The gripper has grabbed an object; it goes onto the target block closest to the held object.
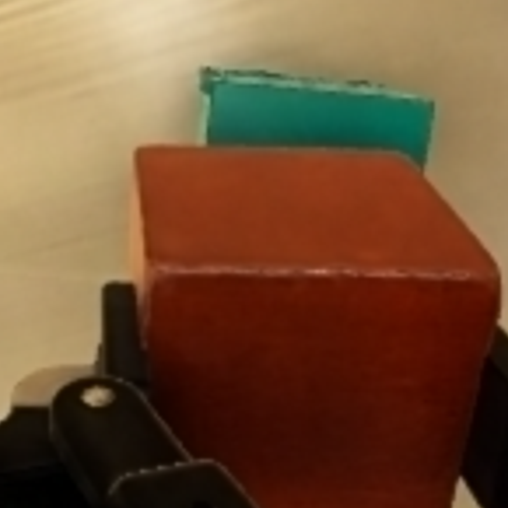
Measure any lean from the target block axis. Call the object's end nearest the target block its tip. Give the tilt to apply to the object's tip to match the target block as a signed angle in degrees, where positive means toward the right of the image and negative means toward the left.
+4°
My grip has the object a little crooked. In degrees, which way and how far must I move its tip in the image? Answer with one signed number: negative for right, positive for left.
-4°
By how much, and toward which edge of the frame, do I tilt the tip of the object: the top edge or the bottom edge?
14° toward the bottom edge
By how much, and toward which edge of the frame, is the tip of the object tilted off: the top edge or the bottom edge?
14° toward the top edge
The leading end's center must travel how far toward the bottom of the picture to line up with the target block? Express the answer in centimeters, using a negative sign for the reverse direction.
-1.19
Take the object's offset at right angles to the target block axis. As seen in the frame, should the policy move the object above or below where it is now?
Above
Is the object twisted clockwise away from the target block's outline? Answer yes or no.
No
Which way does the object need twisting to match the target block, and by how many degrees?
Clockwise, 4°
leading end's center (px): x=255, y=264
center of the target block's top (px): x=305, y=198
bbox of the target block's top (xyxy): [180, 77, 438, 317]
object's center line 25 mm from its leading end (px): x=278, y=331
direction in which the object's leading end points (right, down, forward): [0.00, -0.42, 0.91]
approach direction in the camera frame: [0.08, -0.18, 0.98]
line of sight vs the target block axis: 12°
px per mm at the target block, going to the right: 5.0
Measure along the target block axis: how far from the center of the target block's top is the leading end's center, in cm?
Unclear from nearly end-on: probably 0.00 to 1.80 cm. A side view would help.
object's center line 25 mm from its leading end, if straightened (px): x=269, y=297
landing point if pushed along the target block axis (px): x=251, y=255
